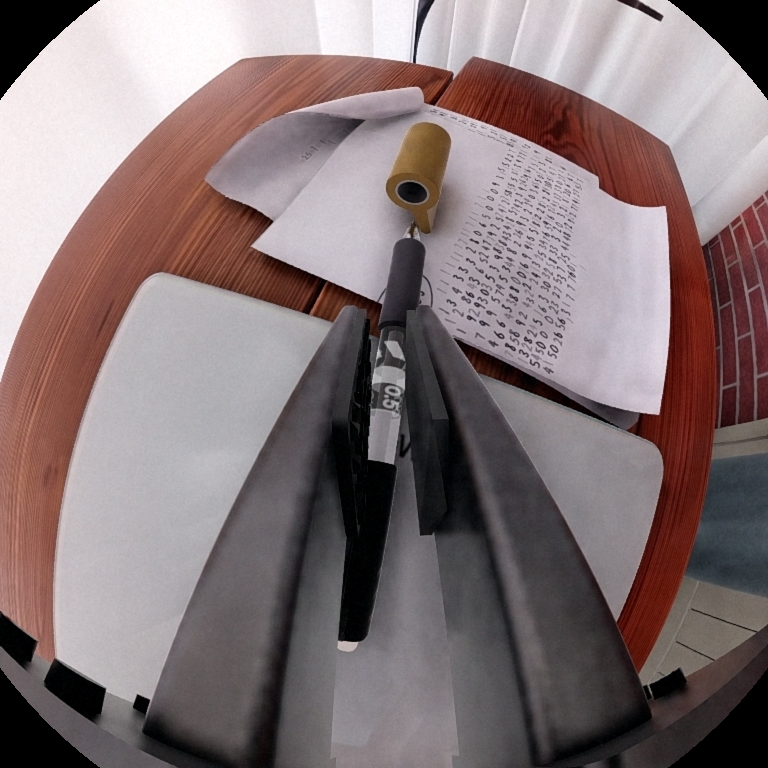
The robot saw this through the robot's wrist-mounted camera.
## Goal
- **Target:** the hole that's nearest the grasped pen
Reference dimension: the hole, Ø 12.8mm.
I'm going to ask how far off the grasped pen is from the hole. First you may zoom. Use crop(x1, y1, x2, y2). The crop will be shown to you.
crop(350, 160, 520, 330)
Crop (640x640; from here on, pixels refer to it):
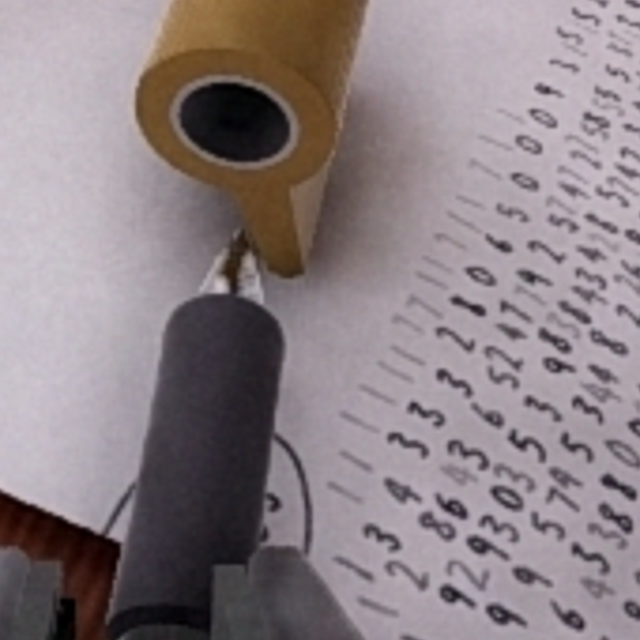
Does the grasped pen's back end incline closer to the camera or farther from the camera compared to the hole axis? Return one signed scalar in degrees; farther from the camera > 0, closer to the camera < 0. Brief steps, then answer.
If it were straight, the grasped pen would be seen about 48° from end-on
It's seen about 40° from end-on
Its back end leans 48 - 40 = 8° closer to the camera, so its leading end points farther from the camera
Answer: -8
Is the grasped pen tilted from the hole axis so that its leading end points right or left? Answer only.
left
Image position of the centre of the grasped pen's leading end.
(241, 228)
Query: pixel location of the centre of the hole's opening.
(234, 123)
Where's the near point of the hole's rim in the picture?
(244, 84)
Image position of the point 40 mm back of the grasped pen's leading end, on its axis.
(195, 523)
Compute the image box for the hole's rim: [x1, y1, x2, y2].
[178, 82, 289, 162]
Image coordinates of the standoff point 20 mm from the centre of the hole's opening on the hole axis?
(197, 246)
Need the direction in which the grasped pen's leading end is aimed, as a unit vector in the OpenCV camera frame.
[0.15, -0.92, 0.36]
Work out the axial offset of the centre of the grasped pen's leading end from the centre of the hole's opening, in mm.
16.1 mm
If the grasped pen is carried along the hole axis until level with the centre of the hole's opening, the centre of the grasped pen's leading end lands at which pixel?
(268, 130)
